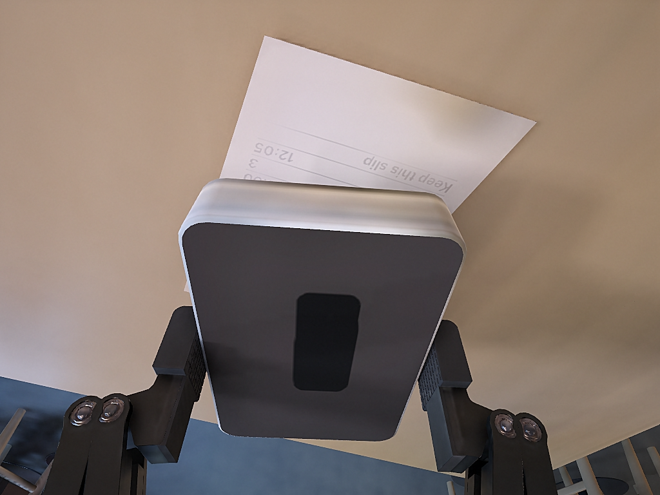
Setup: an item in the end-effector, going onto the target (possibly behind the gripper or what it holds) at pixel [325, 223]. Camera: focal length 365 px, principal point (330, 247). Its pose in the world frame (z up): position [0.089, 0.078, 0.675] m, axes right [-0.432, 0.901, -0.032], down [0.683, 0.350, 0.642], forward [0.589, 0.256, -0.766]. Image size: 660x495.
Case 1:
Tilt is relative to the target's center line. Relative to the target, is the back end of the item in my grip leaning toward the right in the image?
Yes

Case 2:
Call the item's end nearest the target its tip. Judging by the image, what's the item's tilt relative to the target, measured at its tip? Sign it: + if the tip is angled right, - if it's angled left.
-2°

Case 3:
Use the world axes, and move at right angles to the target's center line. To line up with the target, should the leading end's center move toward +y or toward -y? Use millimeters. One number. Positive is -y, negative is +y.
+1.7

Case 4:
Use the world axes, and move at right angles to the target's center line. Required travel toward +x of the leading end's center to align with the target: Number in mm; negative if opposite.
-5.7

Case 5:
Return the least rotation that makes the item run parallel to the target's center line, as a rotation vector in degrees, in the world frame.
[1, 3, 0]

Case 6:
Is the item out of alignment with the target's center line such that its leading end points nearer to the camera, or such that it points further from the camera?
Further

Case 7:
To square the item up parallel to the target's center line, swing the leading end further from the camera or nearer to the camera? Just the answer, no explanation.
Nearer

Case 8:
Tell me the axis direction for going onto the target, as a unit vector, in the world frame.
[0.00, 0.00, -1.00]

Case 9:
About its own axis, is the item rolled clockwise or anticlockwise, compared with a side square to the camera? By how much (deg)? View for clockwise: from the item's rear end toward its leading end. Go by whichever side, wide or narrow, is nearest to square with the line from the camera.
Clockwise, 2 degrees

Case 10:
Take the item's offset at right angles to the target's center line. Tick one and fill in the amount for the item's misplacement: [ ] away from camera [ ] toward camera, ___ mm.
Away from camera, 6.0 mm

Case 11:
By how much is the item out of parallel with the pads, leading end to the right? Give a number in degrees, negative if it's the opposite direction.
0

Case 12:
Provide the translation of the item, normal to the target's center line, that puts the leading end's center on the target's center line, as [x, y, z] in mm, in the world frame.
[-5.7, -1.7, 0.0]
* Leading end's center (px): (316, 313)
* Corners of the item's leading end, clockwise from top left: (196, 174), (453, 192), (387, 396), (230, 389)
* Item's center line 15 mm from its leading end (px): (315, 355)
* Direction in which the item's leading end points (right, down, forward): [0.00, -0.61, 0.79]
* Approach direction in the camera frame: [0.03, -0.64, 0.77]
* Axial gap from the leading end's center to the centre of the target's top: 38.6 mm
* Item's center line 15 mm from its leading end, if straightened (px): (313, 356)
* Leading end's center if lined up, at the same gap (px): (319, 300)
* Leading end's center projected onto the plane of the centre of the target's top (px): (322, 235)
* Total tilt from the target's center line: 3 degrees
